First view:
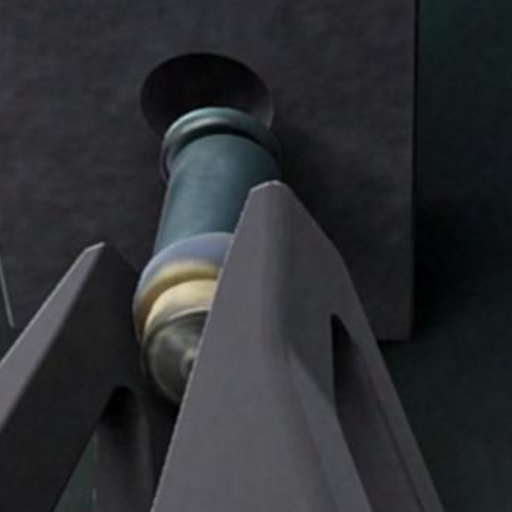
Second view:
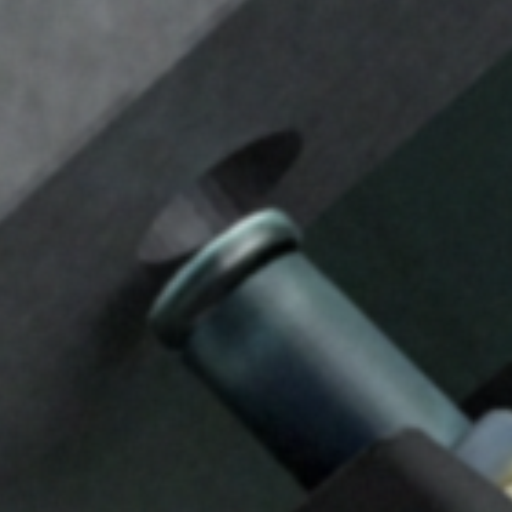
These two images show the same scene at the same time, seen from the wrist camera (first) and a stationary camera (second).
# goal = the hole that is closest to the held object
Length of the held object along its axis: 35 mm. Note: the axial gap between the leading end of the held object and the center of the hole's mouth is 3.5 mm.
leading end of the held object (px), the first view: (221, 153)
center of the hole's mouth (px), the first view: (206, 105)
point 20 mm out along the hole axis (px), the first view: (191, 227)
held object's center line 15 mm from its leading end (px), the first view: (212, 239)
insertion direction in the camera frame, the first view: [0.10, -0.55, 0.83]
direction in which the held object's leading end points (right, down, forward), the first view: [0.10, -0.48, 0.87]
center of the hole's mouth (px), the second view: (222, 197)
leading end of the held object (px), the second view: (214, 269)
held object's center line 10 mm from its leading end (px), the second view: (296, 360)
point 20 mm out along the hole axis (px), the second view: (376, 394)
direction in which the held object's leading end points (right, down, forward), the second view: [-0.67, -0.72, 0.18]
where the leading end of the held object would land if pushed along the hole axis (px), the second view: (188, 236)
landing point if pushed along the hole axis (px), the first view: (223, 133)
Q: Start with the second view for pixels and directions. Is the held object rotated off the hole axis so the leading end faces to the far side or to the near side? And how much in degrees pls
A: 0 deg
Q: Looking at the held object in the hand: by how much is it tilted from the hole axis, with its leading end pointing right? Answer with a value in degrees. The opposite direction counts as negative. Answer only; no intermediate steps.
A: -5
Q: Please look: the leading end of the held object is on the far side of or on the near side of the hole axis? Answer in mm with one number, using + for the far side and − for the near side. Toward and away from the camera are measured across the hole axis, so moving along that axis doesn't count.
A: 2.8
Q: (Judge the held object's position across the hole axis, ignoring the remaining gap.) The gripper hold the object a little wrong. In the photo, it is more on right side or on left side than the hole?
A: Left side
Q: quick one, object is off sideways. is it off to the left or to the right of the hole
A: to the left
